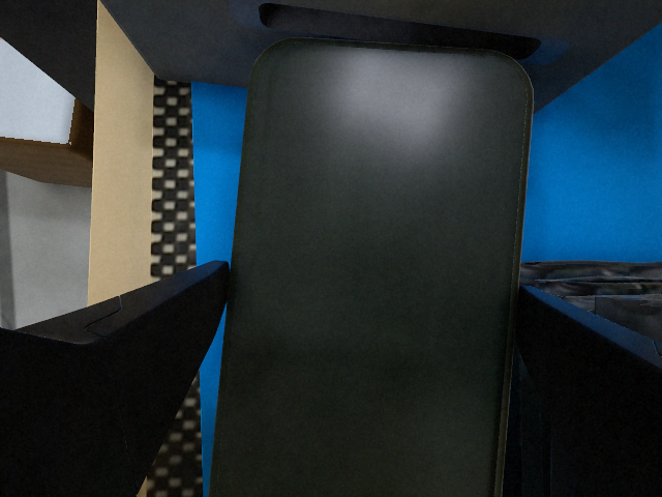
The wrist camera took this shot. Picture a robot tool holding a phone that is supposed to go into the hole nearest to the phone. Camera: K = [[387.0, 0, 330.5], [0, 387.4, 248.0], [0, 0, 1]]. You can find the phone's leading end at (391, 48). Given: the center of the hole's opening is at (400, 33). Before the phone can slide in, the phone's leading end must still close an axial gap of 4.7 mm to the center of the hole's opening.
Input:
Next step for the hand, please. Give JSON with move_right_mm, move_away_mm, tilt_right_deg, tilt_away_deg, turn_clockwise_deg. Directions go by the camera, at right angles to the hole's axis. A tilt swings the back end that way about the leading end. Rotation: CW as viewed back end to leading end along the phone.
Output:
{"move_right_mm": 2.1, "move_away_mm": -0.1, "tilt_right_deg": 0, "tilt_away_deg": -4, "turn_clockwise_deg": 6}
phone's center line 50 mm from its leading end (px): (376, 218)
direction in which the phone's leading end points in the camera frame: [0.09, -1.00, 0.02]
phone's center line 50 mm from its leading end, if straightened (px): (377, 216)
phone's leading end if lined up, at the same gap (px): (398, 48)
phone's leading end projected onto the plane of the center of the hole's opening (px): (393, 33)
